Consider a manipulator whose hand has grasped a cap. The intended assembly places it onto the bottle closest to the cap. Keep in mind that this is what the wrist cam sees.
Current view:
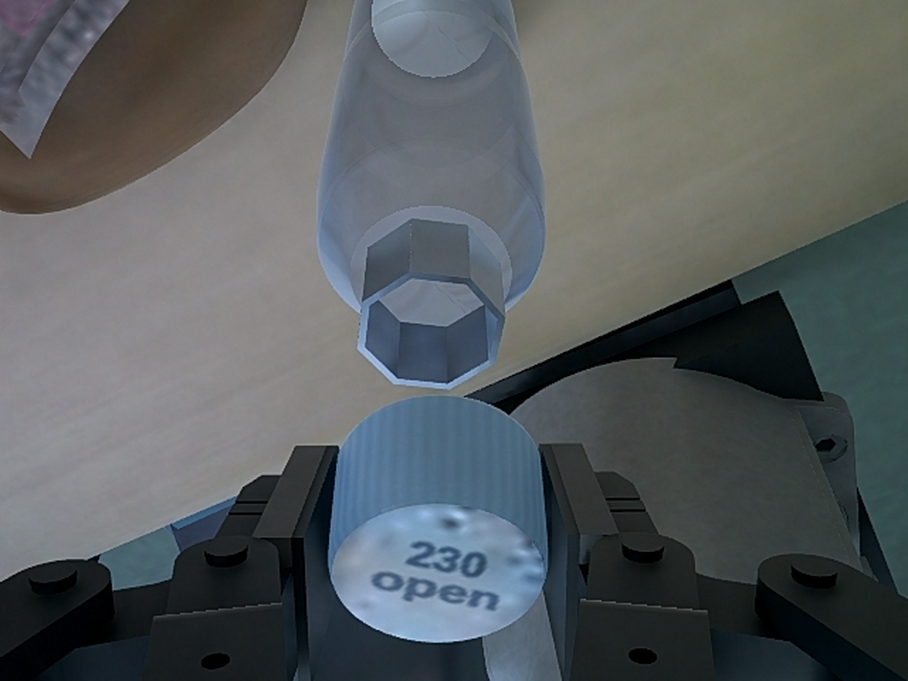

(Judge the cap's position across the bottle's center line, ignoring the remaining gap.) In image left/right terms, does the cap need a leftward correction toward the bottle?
Yes

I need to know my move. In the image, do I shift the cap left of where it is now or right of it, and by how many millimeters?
Left of it, 1.6 mm

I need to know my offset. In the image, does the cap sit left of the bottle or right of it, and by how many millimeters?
Right of it, 1.6 mm

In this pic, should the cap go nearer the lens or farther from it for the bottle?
Nearer

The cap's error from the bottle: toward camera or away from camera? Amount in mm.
Away from camera, 5.1 mm.

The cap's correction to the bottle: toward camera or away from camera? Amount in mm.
Toward camera, 5.1 mm.
